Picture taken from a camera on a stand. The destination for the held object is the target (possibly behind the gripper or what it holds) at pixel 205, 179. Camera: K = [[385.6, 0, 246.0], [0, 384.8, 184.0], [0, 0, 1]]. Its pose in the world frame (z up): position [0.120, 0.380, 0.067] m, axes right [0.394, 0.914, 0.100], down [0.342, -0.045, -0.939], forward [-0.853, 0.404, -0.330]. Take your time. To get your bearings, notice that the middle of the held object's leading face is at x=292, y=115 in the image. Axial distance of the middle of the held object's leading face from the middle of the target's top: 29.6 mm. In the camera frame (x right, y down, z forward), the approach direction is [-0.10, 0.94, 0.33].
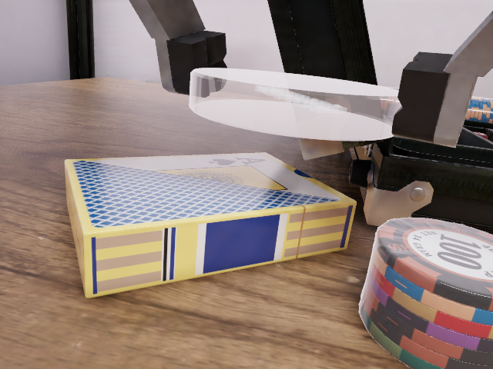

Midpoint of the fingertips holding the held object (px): x=294, y=112
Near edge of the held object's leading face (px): x=304, y=138
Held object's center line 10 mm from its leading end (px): x=296, y=81
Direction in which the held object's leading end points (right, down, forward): [-0.10, 0.94, 0.34]
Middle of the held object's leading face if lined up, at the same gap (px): x=210, y=98
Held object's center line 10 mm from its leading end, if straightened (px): x=297, y=81
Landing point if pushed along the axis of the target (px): x=279, y=207
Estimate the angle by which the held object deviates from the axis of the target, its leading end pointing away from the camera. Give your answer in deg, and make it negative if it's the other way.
0
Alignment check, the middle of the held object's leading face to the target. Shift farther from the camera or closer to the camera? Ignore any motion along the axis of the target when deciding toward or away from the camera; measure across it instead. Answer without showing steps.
Farther
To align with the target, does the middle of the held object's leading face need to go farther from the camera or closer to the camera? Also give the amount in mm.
Farther, 20.6 mm
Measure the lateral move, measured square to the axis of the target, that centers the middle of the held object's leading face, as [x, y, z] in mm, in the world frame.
[-29.6, -15.4, 0.0]
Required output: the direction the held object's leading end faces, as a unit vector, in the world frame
[-0.01, 0.00, -1.00]
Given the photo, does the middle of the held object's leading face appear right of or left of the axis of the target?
Right
